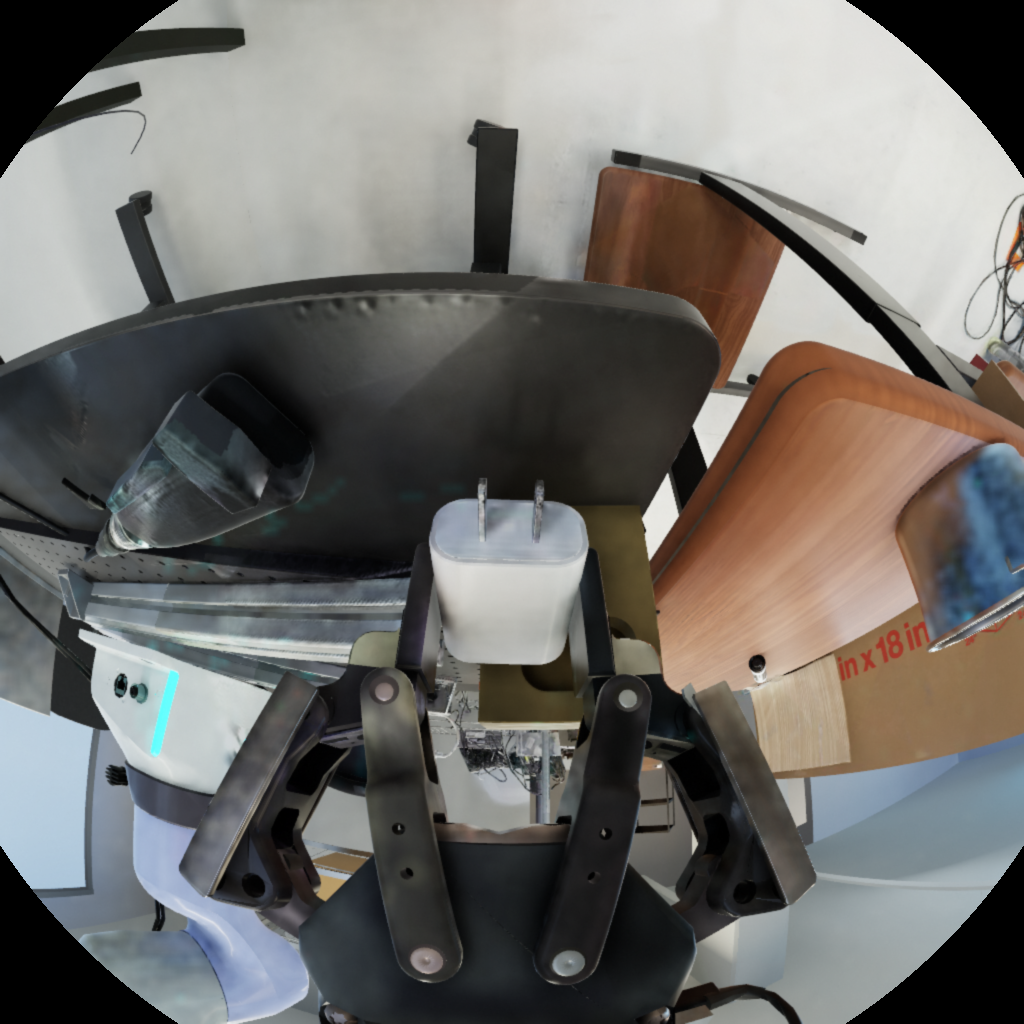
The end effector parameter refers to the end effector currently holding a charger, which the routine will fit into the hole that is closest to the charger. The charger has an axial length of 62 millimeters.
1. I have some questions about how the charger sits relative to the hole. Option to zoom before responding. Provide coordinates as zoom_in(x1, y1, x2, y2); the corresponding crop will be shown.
zoom_in(340, 290, 820, 770)
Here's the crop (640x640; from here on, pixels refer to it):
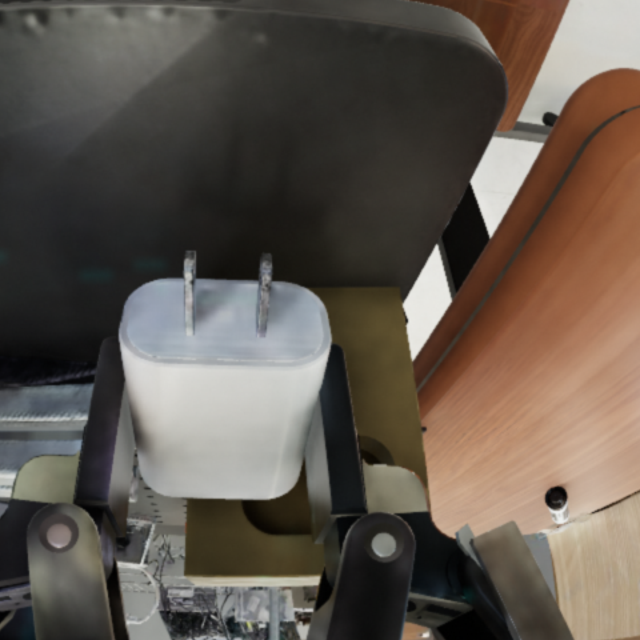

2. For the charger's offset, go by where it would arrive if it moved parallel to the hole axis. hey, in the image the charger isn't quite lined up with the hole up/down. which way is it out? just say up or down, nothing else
up

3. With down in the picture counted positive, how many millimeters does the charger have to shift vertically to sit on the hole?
3.1 mm

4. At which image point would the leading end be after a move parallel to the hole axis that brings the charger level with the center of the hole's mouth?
(223,476)

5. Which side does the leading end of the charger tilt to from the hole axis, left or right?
left

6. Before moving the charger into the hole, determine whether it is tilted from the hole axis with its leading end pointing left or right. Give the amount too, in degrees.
left, 4°

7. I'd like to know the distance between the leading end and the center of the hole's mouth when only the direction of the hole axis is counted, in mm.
16.7 mm

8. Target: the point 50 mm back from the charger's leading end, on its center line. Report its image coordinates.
(226,306)

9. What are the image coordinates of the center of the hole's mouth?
(320,484)

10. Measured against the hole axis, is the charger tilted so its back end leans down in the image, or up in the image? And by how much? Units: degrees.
up, 16°

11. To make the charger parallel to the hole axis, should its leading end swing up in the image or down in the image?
up

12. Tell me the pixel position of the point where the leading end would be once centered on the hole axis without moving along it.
(327,467)

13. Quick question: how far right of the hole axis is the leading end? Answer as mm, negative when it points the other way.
-26.2

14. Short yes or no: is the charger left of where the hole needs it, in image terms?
Yes

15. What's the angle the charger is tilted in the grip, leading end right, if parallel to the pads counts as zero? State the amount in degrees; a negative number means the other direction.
0

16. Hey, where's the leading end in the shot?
(220,458)
